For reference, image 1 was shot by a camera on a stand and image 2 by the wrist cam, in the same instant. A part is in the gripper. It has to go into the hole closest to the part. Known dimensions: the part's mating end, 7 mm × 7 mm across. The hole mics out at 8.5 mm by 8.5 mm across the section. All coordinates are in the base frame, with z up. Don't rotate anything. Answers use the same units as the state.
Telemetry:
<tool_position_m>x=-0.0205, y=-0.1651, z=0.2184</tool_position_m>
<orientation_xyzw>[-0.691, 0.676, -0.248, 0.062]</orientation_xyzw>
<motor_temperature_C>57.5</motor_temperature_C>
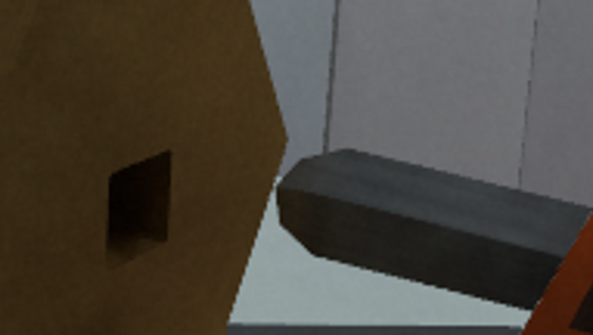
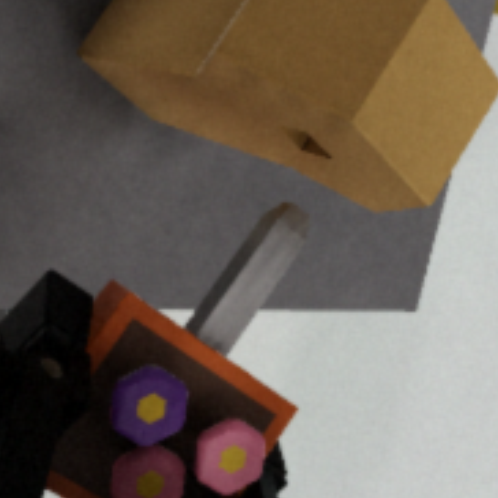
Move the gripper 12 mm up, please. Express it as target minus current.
x=0.0000, y=0.0000, z=0.0120
